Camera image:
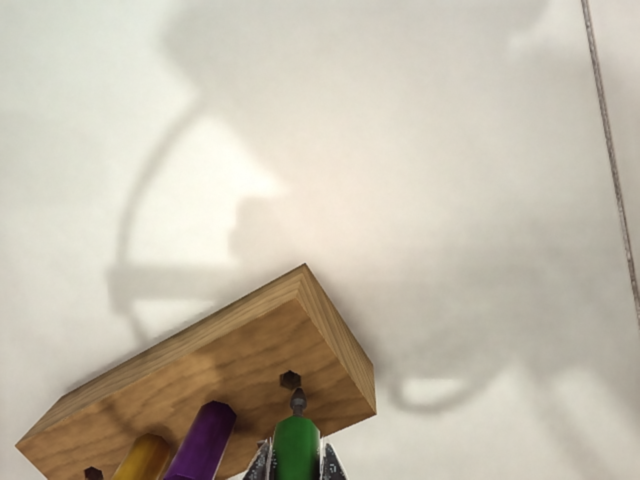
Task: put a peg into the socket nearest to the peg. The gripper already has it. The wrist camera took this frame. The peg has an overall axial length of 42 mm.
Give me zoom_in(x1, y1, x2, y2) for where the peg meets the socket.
zoom_in(240, 320, 400, 480)
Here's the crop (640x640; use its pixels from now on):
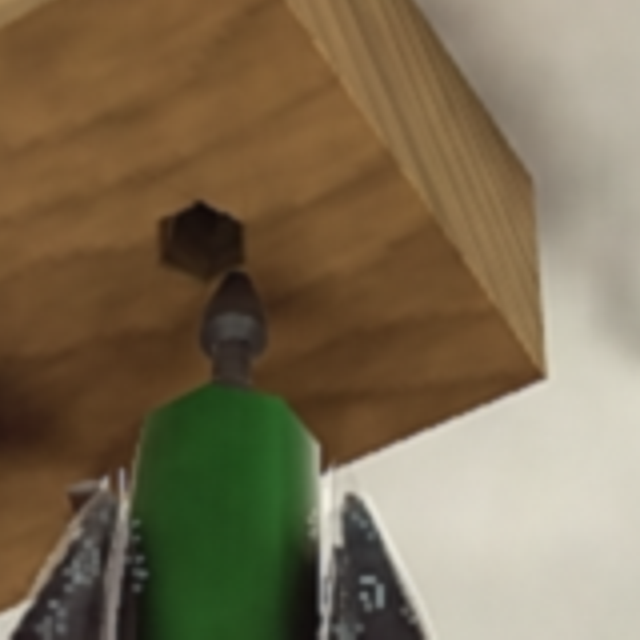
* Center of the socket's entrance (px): [201, 245]
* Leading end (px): [237, 277]
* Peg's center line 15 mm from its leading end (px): [226, 441]
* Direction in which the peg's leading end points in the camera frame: [0.00, -0.36, 0.93]
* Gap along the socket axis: 0.0012 m
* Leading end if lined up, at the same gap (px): [199, 256]
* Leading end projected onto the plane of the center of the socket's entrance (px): [239, 266]
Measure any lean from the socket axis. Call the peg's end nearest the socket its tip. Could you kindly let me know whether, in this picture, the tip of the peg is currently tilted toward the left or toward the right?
The tip is tilted toward the left.
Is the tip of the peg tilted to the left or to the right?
The tip is tilted to the left.
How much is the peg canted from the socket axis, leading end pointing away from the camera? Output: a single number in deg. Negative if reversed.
-1
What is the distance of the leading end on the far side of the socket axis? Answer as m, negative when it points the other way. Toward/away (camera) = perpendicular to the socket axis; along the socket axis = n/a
0.0012
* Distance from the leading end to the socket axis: 0.0032 m
